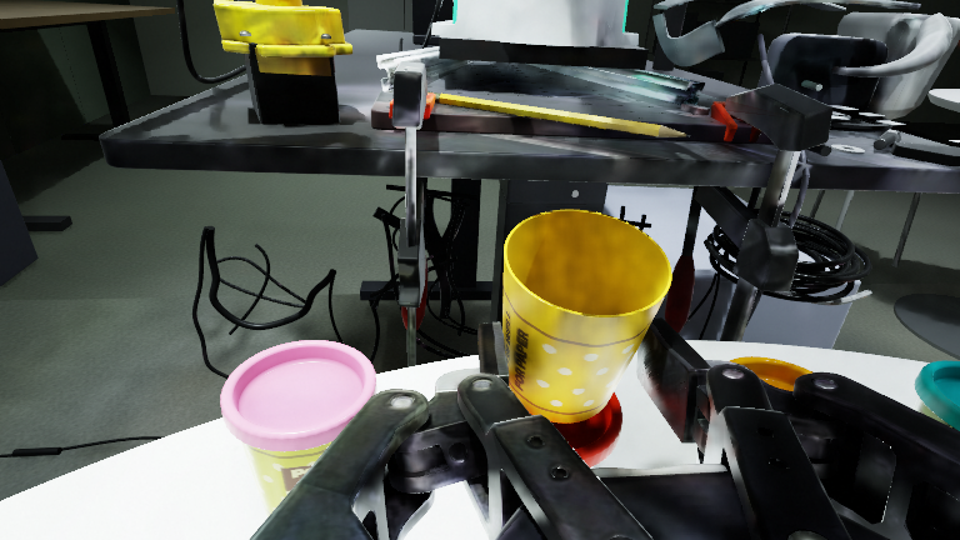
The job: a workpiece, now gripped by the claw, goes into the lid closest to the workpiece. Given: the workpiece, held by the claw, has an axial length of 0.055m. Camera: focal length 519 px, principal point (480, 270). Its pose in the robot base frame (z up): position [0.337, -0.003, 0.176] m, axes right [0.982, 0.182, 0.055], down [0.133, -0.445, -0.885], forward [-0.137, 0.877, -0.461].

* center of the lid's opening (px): (547, 399)
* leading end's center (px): (556, 378)
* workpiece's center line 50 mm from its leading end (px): (584, 270)
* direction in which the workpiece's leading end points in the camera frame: [-0.06, 0.75, 0.66]
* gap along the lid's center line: 4.5 mm
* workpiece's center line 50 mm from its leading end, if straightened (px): (577, 248)
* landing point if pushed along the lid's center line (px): (555, 388)

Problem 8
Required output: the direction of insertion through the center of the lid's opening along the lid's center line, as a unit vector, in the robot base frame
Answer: [0.00, 0.00, -1.00]

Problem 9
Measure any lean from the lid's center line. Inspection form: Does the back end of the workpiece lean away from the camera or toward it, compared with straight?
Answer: The back end leans 13° toward the camera.

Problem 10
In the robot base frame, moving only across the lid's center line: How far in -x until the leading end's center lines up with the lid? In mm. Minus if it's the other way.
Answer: +2.3

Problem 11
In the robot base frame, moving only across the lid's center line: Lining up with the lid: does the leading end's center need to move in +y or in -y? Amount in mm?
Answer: -y, 6.5 mm

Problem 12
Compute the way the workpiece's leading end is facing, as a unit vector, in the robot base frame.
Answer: [-0.05, 0.23, -0.97]

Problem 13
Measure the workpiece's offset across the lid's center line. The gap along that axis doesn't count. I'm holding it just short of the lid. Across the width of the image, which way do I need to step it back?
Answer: To the left.

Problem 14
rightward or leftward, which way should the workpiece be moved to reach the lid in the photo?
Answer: leftward

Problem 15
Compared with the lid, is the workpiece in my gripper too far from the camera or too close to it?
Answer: It's too far from the camera.
